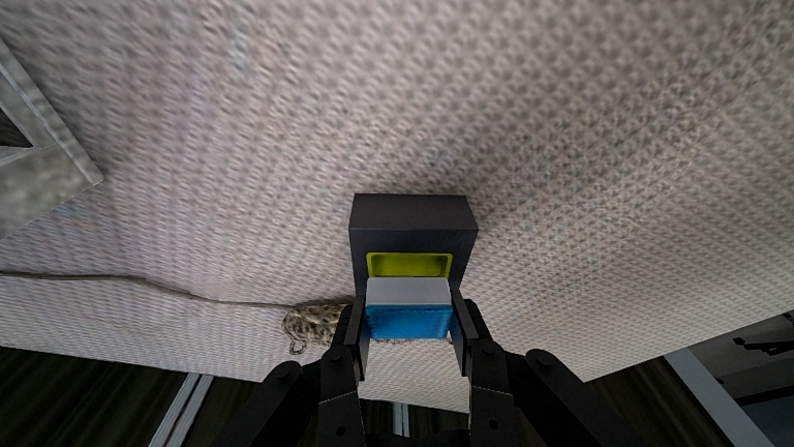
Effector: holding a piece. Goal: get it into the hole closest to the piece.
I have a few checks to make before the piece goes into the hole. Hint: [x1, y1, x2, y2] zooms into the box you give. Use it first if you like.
[310, 170, 490, 350]
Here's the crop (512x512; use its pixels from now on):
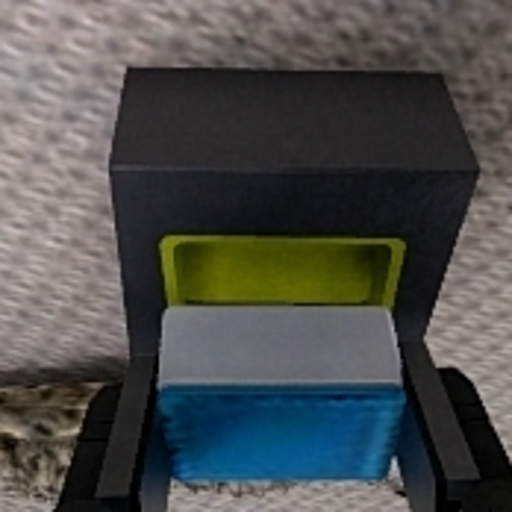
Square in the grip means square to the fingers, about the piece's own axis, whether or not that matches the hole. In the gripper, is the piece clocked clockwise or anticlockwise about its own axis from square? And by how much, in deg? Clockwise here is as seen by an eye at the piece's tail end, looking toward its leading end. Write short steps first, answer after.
Across its leading end, its midline runs from (167, 350) to (383, 351)
Square in the fingers, that would run from (168, 356) to (384, 345)
So it's rolled about 5° clockwise
=> 5 degrees clockwise
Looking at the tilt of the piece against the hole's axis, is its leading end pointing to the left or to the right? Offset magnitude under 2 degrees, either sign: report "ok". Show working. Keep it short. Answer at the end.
Leading end at (276, 351)
10 mm back along its center line: (278, 394)
If it were straight, that would be at (279, 394)
The difference has a component of 0.3 px to the left
At about 5.09 px/mm, that's 0.3 / 5.09 = 0.1 mm
Its tail end leans asin(0.1 / 10) = 1° that way, so its leading end points to the right
=> ok
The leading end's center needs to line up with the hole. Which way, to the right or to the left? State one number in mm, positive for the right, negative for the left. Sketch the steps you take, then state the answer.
Leading end at (276, 351), hole at (281, 295)
Gap along the axis ≈ 16.4 mm
Pushed straight in, it lands at (272, 288)
Its miss has a component of 8.5 px to the left
Scale that way ≈ 4.43 px/mm
Offset = 8.5 / 4.43 = 1.9 mm
=> 1.9
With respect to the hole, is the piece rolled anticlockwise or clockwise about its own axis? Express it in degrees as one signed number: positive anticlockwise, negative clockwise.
0
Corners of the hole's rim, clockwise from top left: (173, 242), (399, 244), (373, 341), (177, 341)
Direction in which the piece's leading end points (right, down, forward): [-0.02, -0.65, 0.76]
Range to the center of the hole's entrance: 16.6 cm
